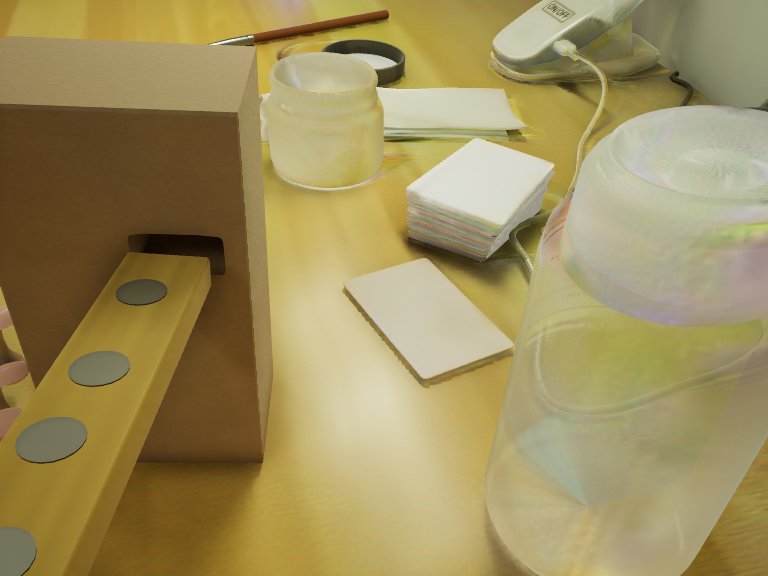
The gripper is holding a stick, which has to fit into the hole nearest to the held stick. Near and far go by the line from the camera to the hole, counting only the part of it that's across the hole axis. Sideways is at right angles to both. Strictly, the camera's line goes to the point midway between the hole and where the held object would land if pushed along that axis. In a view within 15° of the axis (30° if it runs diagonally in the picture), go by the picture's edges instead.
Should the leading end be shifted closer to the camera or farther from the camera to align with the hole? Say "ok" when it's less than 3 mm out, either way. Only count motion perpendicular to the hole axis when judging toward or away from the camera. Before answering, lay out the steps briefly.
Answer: Leading end at [170, 268], hole at [177, 254]
Gap along the axis ≈ 5.9 mm
Pushed straight in, it lands at [175, 253]
Its miss has a component of 1.0 px closer to the camera
Scale that way ≈ 3.48 px/mm
Offset = 1.0 / 3.48 = 0.3 mm
Answer: ok
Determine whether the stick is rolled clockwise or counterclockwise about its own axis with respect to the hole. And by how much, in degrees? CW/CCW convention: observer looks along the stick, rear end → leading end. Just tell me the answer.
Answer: Clockwise, 1°
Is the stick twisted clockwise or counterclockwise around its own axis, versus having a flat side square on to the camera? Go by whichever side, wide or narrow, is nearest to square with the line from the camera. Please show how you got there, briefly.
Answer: Across its leading end, its midline runs from [129, 266] to [211, 271]
Square to the camera, that would run from [132, 249] to [207, 287]
So it's rolled about 28° counterclockwise
Answer: Counterclockwise
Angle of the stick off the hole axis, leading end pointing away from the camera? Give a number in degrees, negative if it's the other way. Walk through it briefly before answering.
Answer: If it were straight, the stick would be seen about 39° from end-on
It's seen about 33° from end-on
Its rear end leans 39 - 33 = 6° closer to the camera, so its leading end points farther from the camera
Answer: +6
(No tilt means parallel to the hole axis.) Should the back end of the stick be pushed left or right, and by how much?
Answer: Right, 6°
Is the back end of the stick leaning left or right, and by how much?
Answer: Left, 6°
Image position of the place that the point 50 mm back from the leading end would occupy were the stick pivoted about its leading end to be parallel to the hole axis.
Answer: [112, 449]
